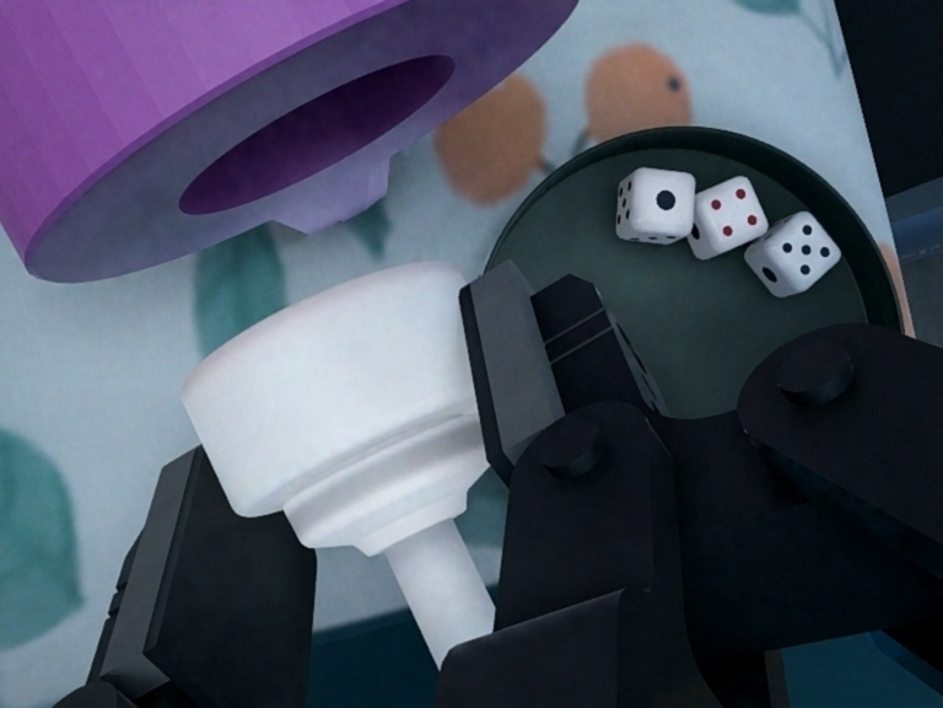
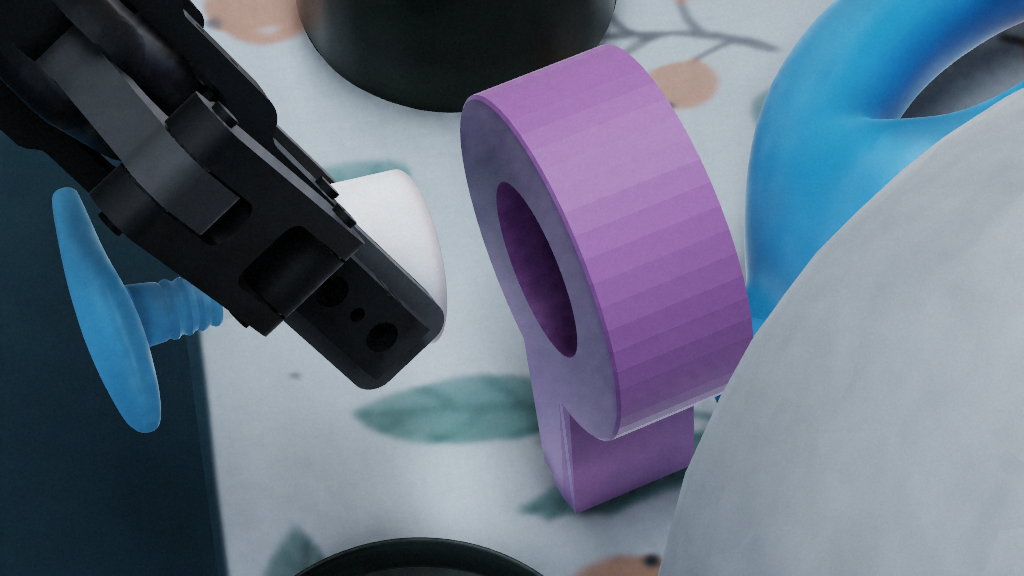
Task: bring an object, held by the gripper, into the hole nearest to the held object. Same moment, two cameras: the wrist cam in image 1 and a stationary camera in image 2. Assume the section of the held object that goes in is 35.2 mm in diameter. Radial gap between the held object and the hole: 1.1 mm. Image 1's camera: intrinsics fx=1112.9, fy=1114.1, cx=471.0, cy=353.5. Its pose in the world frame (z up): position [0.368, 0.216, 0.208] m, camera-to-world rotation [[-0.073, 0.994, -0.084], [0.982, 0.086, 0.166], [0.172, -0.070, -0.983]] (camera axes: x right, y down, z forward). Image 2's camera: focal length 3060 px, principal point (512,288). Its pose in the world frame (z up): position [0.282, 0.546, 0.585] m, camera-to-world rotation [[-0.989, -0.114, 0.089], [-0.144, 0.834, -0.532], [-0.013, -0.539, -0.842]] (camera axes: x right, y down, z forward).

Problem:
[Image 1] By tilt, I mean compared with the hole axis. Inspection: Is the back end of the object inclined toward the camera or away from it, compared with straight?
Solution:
The back end is inclined 11° toward the camera.
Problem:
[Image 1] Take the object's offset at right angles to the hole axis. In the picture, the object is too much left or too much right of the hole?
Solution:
Too much left
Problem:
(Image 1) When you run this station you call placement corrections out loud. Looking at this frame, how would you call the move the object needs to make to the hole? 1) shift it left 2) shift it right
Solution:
2
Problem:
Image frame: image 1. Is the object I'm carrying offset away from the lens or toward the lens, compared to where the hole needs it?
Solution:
It's offset toward the lens.
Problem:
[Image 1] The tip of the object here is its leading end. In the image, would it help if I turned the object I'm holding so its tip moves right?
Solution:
No
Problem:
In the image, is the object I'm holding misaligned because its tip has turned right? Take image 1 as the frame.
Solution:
Yes
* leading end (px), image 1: (322,333)
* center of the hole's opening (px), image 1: (319,138)
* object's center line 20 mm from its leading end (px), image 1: (396,488)
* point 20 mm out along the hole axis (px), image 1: (399,284)
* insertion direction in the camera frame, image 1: [-0.48, -0.88, -0.02]
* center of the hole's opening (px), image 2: (536,269)
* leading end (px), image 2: (415,256)
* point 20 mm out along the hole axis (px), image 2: (444,306)
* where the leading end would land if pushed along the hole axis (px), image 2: (511,217)
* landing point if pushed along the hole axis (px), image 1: (234,173)
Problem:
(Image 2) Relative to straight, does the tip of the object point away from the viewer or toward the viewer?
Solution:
away
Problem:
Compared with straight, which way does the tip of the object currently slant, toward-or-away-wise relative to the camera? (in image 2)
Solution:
Away from the camera
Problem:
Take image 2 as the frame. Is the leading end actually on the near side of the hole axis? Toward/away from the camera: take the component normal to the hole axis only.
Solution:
no
